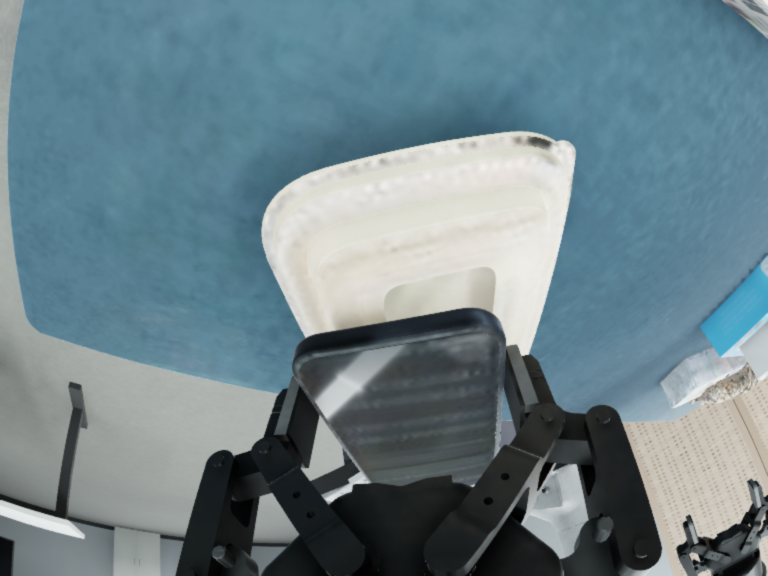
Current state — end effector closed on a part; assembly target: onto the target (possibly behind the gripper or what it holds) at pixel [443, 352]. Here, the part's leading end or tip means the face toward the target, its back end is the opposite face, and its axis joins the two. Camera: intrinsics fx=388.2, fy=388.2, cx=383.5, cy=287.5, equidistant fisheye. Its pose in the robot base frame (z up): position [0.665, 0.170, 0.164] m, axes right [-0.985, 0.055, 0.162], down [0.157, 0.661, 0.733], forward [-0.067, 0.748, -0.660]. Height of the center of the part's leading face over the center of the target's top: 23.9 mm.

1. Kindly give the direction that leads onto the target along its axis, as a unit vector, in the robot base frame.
[0.00, 0.00, -1.00]

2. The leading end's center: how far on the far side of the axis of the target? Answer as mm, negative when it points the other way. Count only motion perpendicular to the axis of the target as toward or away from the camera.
30

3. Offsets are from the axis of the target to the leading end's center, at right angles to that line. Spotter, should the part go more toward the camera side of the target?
Yes

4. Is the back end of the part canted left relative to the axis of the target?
yes

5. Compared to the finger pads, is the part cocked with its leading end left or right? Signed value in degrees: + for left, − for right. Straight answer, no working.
0.4

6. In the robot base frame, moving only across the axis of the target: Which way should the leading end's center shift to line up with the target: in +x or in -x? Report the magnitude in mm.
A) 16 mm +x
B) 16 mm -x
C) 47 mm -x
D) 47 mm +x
B

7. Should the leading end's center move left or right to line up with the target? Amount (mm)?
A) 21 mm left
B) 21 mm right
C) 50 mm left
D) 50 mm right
B

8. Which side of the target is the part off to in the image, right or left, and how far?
Left, 21 mm

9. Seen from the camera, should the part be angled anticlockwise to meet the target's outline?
No

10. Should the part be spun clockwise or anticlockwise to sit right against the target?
clockwise

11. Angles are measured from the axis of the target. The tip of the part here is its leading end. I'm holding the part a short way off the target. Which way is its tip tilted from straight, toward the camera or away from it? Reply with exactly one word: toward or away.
away
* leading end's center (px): (420,426)
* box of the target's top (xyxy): [312, 215, 551, 424]
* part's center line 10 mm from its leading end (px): (421,442)
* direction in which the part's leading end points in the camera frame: [-0.02, -0.66, 0.75]
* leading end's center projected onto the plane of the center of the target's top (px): (411,388)
